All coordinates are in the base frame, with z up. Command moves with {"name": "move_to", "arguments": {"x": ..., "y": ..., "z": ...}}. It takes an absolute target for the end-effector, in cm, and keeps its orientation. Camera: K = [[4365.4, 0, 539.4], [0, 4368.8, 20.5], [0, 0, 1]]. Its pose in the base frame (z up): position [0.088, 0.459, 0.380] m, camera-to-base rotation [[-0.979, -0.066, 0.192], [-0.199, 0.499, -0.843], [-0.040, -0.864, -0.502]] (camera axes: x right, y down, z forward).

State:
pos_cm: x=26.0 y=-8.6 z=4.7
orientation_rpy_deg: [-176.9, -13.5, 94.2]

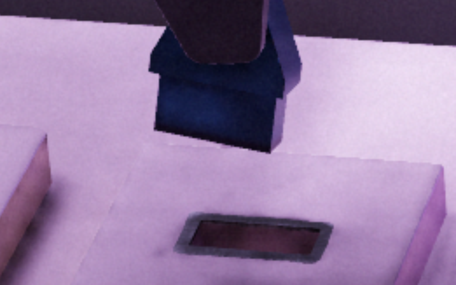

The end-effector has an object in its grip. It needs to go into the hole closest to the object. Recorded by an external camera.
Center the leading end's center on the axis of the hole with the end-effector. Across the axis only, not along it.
{"name": "move_to", "arguments": {"x": 25.6, "y": -8.7, "z": 4.7}}
